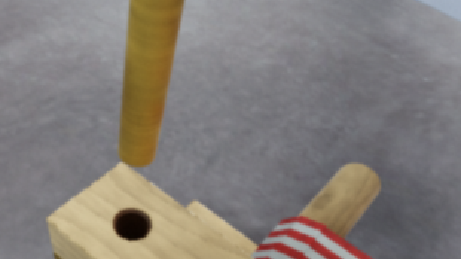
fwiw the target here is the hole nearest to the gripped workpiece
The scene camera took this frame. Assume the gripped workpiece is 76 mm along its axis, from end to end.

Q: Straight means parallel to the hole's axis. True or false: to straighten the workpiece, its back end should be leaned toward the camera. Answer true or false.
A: false

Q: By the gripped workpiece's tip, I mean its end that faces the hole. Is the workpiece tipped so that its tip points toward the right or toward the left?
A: Its tip points toward the left.

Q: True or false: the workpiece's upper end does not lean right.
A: false
